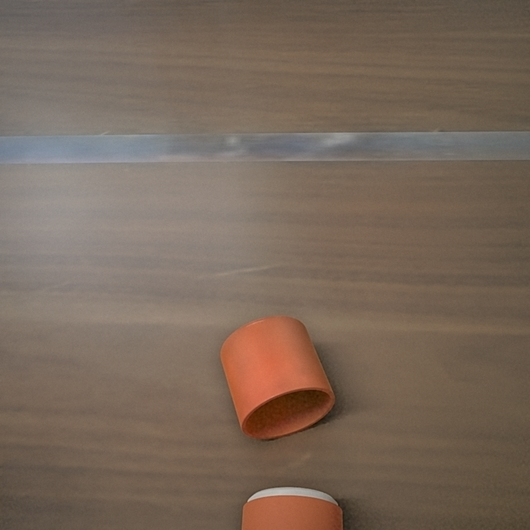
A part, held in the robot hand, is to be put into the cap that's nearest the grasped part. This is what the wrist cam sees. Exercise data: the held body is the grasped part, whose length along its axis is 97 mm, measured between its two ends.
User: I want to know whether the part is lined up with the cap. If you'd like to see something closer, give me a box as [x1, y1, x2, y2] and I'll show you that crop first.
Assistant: [160, 310, 380, 530]
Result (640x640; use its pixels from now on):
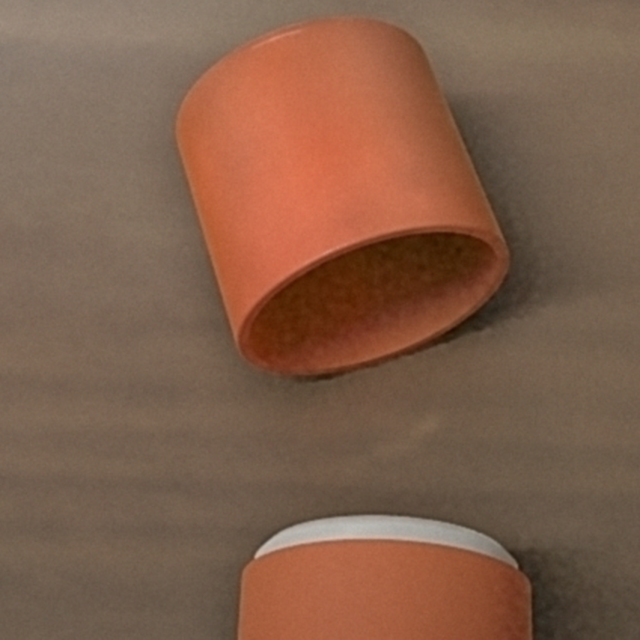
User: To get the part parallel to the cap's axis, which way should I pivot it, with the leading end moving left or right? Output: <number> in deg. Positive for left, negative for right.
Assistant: 20
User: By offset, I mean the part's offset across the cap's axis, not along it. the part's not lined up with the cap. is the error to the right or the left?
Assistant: to the left
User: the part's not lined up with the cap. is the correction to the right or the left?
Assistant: to the right
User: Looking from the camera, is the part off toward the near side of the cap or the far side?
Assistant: Near side
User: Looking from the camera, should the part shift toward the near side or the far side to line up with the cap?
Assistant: Far side
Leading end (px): (386, 554)
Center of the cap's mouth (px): (375, 303)
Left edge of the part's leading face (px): (257, 554)
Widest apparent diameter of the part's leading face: 262 px
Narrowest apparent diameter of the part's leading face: 81 px
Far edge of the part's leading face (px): (400, 593)
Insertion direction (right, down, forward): [-0.29, -0.74, 0.61]
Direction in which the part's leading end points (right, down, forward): [0.05, -0.79, 0.61]
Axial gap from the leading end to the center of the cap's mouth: 22.6 mm
